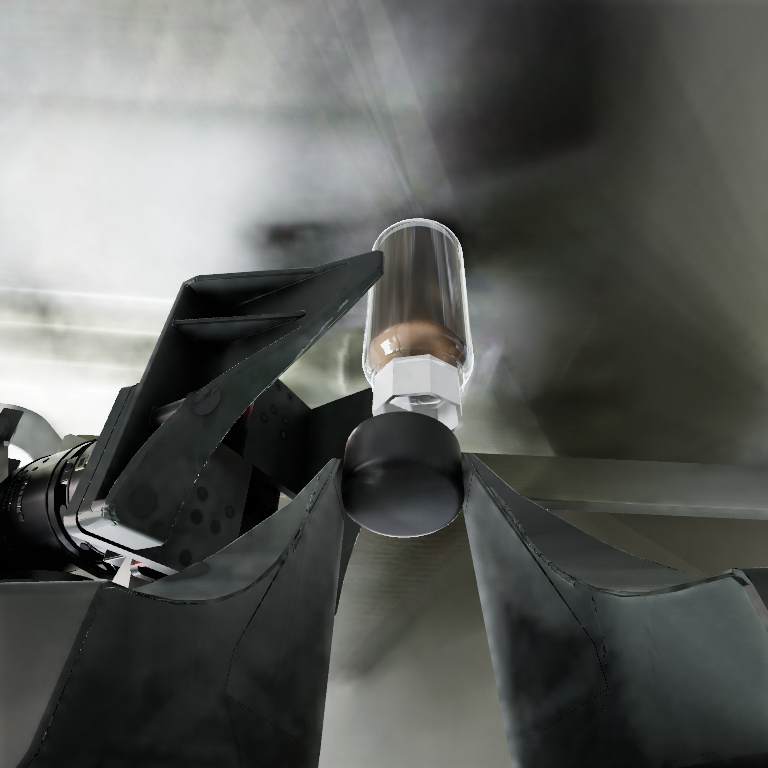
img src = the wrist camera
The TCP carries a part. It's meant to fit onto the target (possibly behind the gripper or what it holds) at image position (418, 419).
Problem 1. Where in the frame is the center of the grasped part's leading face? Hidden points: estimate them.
(402, 453)

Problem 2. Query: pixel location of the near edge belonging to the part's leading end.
(402, 410)

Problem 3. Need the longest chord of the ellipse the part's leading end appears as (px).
115 px

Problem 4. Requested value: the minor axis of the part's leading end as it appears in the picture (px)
81 px

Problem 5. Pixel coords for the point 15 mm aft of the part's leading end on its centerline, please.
(402, 490)

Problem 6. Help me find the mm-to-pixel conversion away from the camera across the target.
1.7

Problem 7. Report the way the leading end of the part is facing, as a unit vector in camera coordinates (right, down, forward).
[0.05, -0.61, 0.79]

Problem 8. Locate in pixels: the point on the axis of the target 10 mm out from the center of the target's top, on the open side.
(418, 445)

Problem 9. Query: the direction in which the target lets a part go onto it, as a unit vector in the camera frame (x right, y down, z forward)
[0.04, -0.79, 0.62]

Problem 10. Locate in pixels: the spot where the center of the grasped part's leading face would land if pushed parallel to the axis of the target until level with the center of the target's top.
(403, 419)

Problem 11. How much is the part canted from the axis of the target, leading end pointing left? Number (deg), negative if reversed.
0

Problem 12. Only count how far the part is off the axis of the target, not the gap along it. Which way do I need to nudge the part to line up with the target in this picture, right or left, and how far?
Right, 5.1 mm

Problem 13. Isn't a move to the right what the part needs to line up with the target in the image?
Yes

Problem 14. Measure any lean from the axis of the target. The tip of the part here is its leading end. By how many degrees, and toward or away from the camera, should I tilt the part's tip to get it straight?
14 degrees, toward the camera.

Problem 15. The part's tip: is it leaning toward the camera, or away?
away
